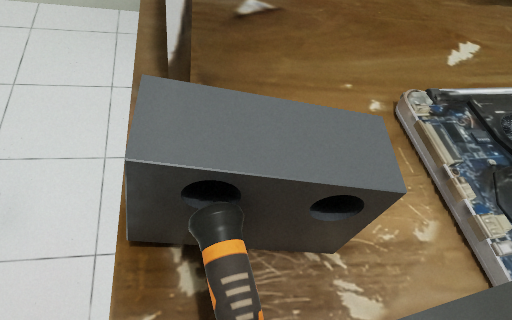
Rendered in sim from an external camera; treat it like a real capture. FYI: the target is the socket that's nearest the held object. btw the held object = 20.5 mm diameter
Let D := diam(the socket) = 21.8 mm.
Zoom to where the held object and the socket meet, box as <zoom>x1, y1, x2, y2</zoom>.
<zoom>70, 100, 290, 320</zoom>
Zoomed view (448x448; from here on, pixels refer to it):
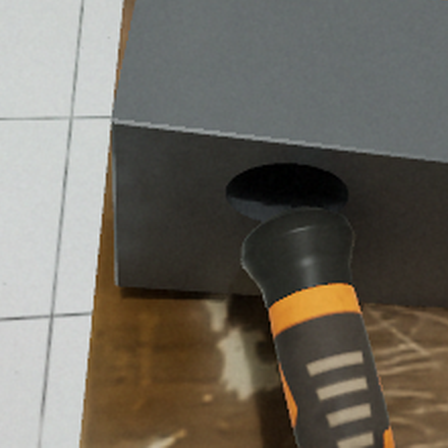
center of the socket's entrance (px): (287, 195)
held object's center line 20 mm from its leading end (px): (316, 321)
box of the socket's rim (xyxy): [225, 163, 348, 224]
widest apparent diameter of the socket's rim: 123 px
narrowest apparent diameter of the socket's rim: 61 px
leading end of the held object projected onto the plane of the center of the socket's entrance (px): (291, 209)
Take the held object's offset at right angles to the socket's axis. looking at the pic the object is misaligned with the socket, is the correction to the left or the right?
to the left
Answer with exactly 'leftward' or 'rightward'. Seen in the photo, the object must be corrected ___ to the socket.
leftward
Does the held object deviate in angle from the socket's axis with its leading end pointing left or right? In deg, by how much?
14° left
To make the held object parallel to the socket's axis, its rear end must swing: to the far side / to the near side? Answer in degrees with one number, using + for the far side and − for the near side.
-5
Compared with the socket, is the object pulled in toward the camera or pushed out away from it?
Pushed out
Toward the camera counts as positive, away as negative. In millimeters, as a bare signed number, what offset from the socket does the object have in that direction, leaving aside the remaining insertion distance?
-5.0
